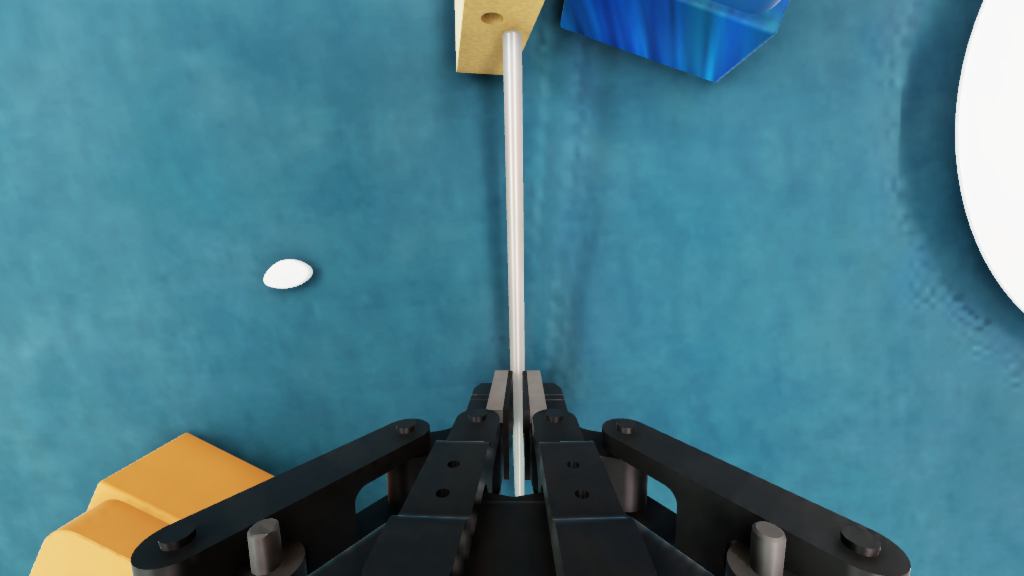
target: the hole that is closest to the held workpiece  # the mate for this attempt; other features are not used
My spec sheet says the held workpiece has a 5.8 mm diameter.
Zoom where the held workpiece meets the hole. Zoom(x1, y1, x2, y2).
zoom(430, 0, 580, 150)
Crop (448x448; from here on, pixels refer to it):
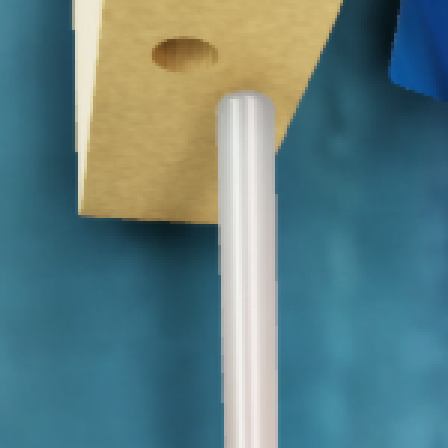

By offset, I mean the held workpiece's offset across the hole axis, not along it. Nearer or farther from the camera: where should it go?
nearer

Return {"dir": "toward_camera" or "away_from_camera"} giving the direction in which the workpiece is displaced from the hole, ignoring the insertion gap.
{"dir": "away_from_camera"}

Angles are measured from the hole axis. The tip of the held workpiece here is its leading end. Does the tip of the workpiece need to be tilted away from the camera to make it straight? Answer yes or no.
yes

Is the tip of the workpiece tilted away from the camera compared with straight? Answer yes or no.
no

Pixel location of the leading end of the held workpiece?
(245, 97)

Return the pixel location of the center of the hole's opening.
(185, 55)

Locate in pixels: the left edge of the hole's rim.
(151, 55)

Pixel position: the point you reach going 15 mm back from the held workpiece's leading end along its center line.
(248, 258)

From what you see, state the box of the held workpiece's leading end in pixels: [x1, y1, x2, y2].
[216, 87, 274, 107]

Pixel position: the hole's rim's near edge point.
(184, 36)

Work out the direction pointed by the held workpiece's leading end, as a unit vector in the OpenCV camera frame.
[-0.02, -0.97, -0.25]

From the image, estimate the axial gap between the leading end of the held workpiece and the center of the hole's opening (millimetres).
2

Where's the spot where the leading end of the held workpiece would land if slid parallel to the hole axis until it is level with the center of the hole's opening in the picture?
(245, 76)
